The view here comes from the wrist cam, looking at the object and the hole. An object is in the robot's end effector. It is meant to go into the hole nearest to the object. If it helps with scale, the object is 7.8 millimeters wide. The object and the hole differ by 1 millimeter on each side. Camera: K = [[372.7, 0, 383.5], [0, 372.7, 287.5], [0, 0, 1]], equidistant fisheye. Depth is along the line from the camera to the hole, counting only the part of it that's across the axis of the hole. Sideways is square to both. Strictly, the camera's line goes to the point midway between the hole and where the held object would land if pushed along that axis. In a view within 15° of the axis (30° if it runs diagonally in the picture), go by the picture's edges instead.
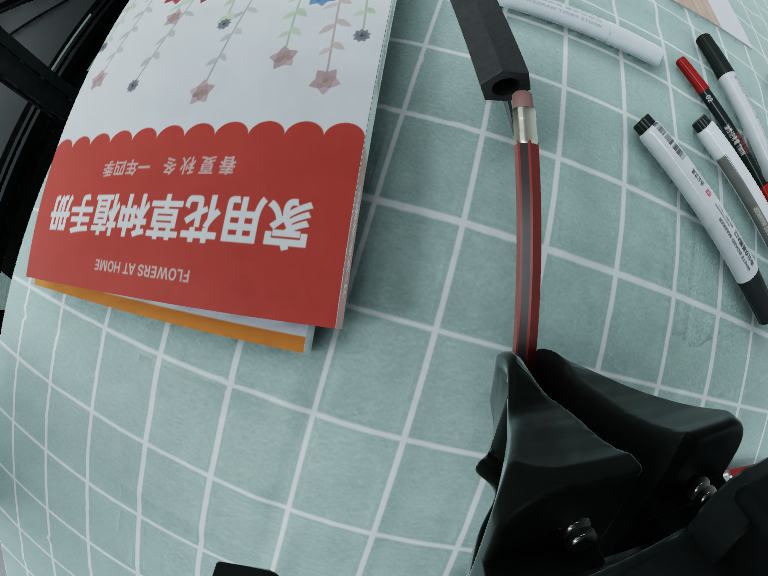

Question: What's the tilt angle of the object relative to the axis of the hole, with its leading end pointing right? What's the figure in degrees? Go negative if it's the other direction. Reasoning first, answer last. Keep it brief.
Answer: Leading end at (522, 93)
50 mm back along its center line: (528, 247)
If it were straight, that would be at (563, 242)
The difference has a component of 35.9 px left
At about 3.3 px/mm, that's 35.9 / 3.3 = 10.9 mm
Its back end leans asin(10.9 / 50) = 13° that way, so its leading end points right
Answer: 13
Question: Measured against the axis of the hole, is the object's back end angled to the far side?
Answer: Yes
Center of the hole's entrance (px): (506, 87)
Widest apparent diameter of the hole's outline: 30 px
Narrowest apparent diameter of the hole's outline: 16 px
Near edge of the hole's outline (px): (503, 78)
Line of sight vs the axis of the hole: 56°
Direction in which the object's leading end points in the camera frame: [-0.01, -0.99, -0.12]
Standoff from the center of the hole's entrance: 3.6 mm
